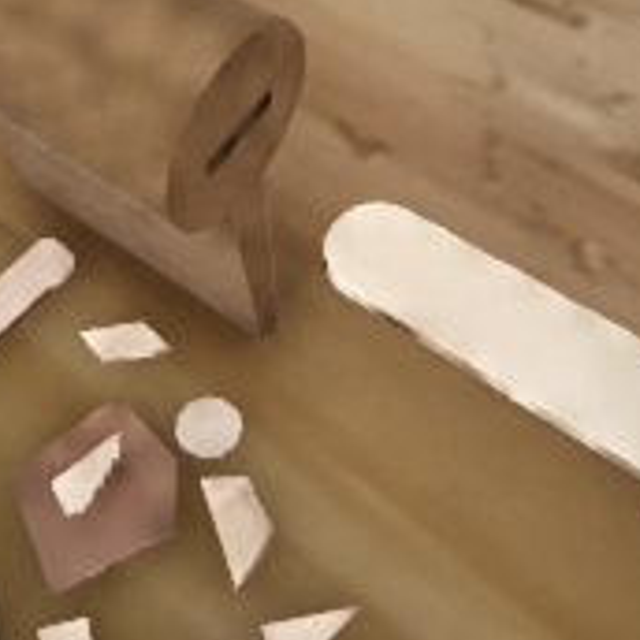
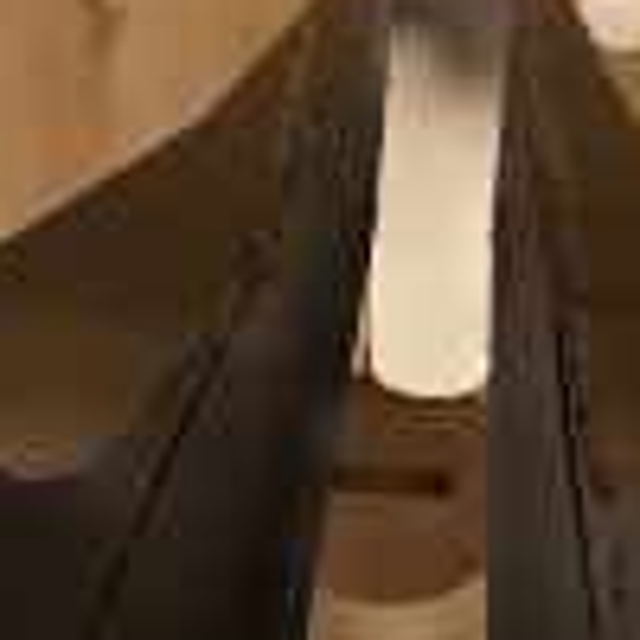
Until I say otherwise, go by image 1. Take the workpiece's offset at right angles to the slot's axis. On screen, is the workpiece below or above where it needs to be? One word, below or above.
below
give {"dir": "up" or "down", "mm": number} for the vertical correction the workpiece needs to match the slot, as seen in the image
{"dir": "up", "mm": 3.4}
